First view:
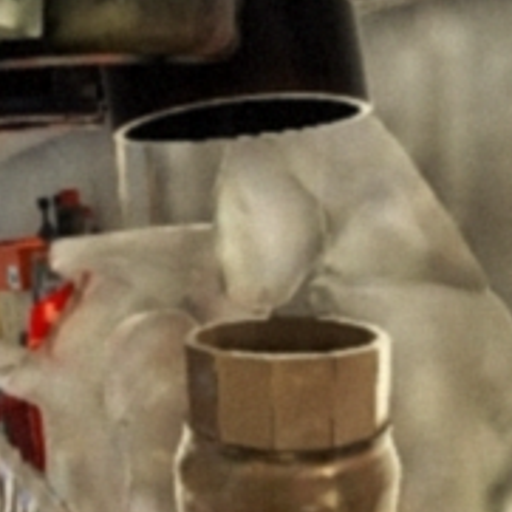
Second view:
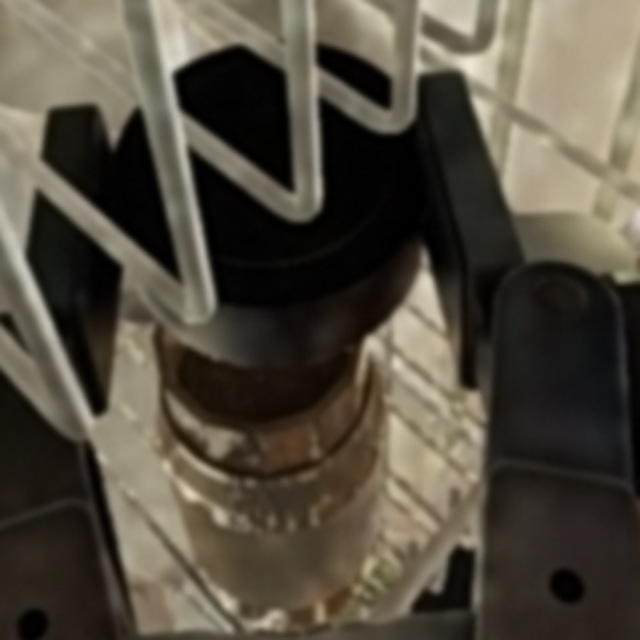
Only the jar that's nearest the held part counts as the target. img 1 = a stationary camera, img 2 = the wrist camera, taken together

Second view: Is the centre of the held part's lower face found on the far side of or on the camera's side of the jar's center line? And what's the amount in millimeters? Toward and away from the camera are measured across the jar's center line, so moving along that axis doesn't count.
6 mm to the camera's side

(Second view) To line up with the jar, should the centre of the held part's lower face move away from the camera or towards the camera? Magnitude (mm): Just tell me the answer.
6 mm away
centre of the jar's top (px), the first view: (286, 332)
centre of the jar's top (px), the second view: (257, 332)
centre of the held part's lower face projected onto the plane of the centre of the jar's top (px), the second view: (291, 356)

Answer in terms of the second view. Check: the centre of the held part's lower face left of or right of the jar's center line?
right

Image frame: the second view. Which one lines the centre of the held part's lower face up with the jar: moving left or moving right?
left
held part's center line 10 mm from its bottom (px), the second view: (270, 191)
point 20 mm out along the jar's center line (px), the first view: (283, 225)
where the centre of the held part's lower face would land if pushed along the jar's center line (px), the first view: (254, 338)
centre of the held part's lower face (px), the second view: (275, 228)
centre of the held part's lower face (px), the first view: (242, 121)
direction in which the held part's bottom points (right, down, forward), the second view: [0.11, 0.64, 0.76]
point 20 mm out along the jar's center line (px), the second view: (247, 270)
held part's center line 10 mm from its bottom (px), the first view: (233, 67)

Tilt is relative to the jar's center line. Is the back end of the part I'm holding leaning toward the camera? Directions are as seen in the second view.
Yes.

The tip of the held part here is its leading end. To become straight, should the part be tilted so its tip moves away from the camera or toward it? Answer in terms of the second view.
It should be tilted so its tip moves toward the camera.
